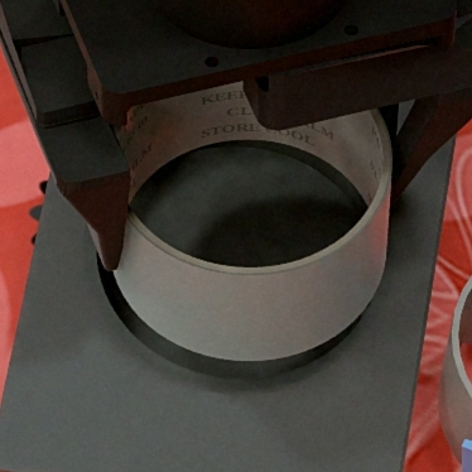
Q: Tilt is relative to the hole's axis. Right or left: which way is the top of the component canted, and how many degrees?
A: Left, 3 degrees
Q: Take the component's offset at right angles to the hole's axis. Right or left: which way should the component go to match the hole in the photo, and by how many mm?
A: Left, 2.6 mm
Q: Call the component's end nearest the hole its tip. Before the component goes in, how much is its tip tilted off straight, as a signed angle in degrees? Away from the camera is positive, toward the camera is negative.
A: -7°
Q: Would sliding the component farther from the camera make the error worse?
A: No
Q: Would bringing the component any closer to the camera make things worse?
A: Yes
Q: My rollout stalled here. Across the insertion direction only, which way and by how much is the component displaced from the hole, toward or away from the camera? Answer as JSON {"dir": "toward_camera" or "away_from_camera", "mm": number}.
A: {"dir": "toward_camera", "mm": 6.0}
